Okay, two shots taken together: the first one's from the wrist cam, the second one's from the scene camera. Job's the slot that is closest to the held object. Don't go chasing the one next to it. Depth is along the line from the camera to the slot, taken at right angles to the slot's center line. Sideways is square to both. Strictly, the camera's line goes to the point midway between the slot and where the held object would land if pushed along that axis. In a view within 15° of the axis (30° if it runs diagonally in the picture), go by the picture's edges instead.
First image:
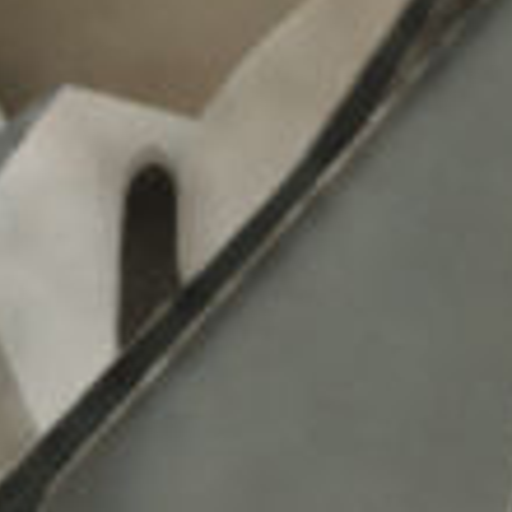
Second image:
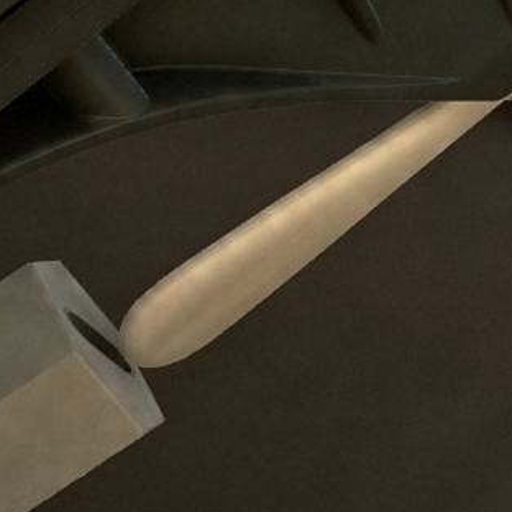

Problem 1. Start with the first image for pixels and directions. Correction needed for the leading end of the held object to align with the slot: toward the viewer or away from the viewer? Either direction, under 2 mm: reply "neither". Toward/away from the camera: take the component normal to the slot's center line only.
Toward
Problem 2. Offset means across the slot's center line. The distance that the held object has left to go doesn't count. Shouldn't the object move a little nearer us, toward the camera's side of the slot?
Yes
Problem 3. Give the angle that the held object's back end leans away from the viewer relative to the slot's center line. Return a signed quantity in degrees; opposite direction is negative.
-1.8
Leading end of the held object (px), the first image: [188, 240]
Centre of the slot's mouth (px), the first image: [151, 279]
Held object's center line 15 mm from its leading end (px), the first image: [263, 162]
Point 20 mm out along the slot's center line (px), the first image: [277, 200]
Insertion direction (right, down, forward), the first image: [-0.59, 0.43, 0.68]
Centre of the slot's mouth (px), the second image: [100, 343]
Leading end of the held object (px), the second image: [124, 356]
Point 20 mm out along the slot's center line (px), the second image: [200, 276]
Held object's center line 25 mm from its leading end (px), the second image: [246, 267]
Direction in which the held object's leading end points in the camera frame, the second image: [-0.80, 0.59, -0.07]
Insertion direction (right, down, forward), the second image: [-0.83, 0.55, 0.07]
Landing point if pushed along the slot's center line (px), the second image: [116, 362]
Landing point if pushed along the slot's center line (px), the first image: [178, 247]
